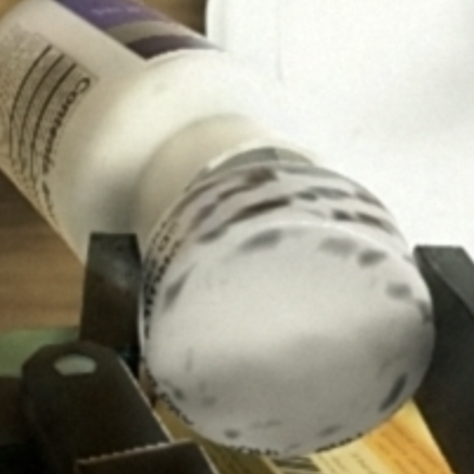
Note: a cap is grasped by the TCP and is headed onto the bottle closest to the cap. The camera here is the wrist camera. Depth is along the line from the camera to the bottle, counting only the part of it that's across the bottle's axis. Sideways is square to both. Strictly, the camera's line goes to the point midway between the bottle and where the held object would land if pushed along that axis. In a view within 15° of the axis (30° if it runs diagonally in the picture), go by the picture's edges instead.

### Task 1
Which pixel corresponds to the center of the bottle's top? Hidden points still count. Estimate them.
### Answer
(255, 234)

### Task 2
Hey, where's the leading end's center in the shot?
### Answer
(272, 273)

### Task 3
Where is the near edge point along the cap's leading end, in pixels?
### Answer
(184, 187)

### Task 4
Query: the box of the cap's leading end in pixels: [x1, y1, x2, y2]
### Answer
[139, 156, 405, 380]

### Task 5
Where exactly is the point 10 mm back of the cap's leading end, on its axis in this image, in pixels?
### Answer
(281, 313)

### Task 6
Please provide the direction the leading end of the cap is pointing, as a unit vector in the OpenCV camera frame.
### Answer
[0.00, -0.40, 0.92]

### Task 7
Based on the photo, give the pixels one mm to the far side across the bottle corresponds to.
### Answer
5.1

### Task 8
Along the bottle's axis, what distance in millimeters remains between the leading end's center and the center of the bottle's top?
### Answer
11.3 mm

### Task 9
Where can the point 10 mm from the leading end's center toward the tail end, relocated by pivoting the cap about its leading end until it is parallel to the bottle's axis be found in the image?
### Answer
(309, 304)

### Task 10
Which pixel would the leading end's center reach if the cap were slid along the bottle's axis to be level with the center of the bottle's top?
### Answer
(235, 242)

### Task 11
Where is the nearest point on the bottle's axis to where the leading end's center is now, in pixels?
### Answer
(294, 264)

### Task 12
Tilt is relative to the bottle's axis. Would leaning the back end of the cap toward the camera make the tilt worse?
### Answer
Yes

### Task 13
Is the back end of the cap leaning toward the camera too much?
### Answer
Yes

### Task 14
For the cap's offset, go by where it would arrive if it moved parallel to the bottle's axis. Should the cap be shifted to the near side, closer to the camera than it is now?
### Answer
No

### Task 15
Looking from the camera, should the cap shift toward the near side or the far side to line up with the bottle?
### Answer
Far side

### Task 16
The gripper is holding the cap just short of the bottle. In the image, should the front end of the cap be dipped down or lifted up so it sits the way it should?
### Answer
down

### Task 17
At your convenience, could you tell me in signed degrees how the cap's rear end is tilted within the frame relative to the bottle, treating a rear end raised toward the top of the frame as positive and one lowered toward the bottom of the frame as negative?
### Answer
-20°

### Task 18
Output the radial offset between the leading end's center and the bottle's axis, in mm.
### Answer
3.6 mm
